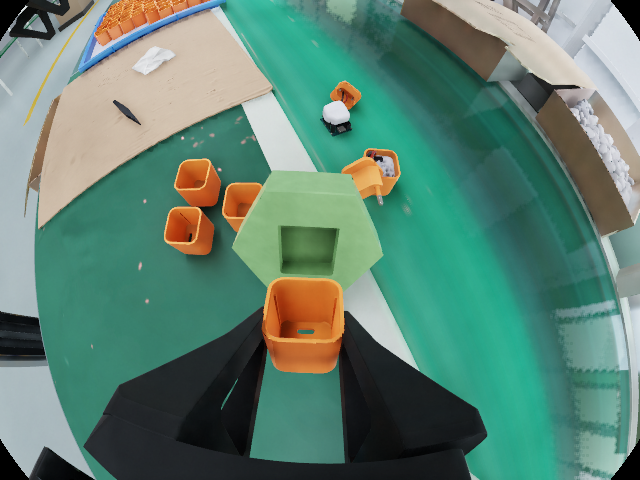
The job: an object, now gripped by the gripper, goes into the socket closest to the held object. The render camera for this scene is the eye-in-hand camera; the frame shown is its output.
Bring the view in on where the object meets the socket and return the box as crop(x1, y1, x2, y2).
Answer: crop(180, 160, 410, 390)
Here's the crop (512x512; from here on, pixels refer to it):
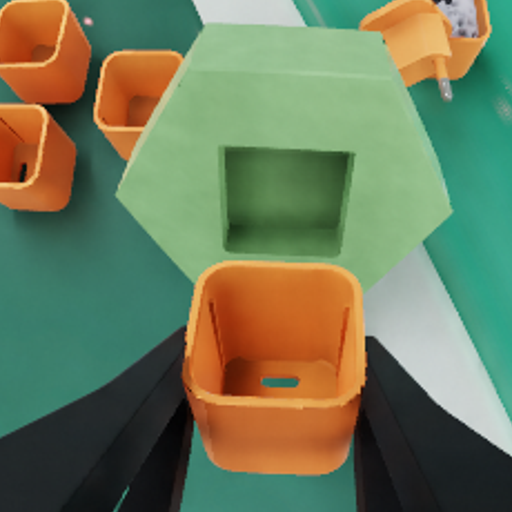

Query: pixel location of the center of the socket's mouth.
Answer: (283, 206)

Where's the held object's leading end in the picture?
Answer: (280, 313)

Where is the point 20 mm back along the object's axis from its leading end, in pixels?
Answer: (276, 392)

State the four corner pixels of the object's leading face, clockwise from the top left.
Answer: (215, 257), (346, 262), (335, 357), (228, 353)

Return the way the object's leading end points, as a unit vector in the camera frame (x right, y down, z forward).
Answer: [0.01, -0.64, 0.77]

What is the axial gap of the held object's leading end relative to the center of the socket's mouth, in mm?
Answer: 33.8

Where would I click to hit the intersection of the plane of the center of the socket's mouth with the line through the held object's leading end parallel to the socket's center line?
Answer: (285, 211)

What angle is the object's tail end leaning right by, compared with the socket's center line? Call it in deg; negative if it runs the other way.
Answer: -1

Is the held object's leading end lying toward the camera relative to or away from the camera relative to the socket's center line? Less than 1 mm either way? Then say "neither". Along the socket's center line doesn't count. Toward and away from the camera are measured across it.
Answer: away

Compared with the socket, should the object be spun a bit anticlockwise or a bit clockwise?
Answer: clockwise

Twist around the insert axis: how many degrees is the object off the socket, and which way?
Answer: 2°, counterclockwise
